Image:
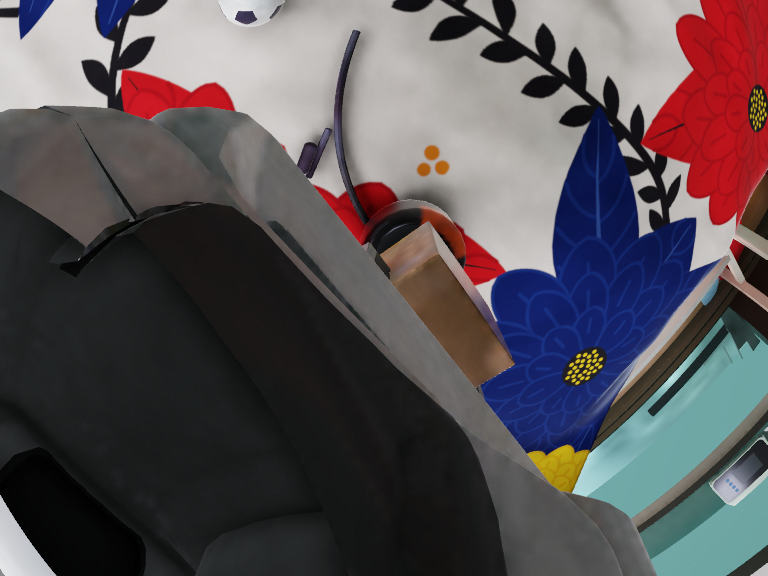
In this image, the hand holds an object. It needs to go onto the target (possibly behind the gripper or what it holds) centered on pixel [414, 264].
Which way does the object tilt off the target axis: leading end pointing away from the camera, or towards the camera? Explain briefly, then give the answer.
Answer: If it were straight, the object would be seen about 32° from end-on
It's seen about 23° from end-on
Its tail end leans 32 - 23 = 9° towards the camera, so its leading end points away from the camera
Final answer: Away
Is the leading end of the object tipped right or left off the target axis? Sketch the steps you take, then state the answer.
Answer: Leading end at x=414, y=295
10 mm back along its center line: x=415, y=303
If it were straight, that would be at x=417, y=305
The difference has a component of 1.5 px left
At about 1.96 px/mm, that's 1.5 / 1.96 = 0.8 mm
Its tail end leans asin(0.8 / 10) = 5° that way, so its leading end points right
Final answer: Right
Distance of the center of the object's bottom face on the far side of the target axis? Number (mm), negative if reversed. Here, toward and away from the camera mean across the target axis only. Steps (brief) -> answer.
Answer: Leading end at x=414, y=295, target at x=414, y=264
Gap along the axis ≈ 15.8 mm
Pushed straight on, it lands at x=410, y=282
Its miss has a component of 15.9 px away from the camera
Scale that way ≈ 1.56 px/mm
Offset = 15.9 / 1.56 = 10.2 mm
Final answer: +10.2
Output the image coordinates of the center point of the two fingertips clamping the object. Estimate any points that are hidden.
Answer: x=414, y=324
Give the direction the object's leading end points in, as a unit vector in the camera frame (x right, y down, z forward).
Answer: [0.05, -0.38, 0.93]
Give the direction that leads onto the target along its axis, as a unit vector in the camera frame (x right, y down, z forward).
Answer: [-0.07, -0.49, 0.87]
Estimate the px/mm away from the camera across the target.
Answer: 1.6
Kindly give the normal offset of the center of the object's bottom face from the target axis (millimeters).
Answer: 11.2 mm
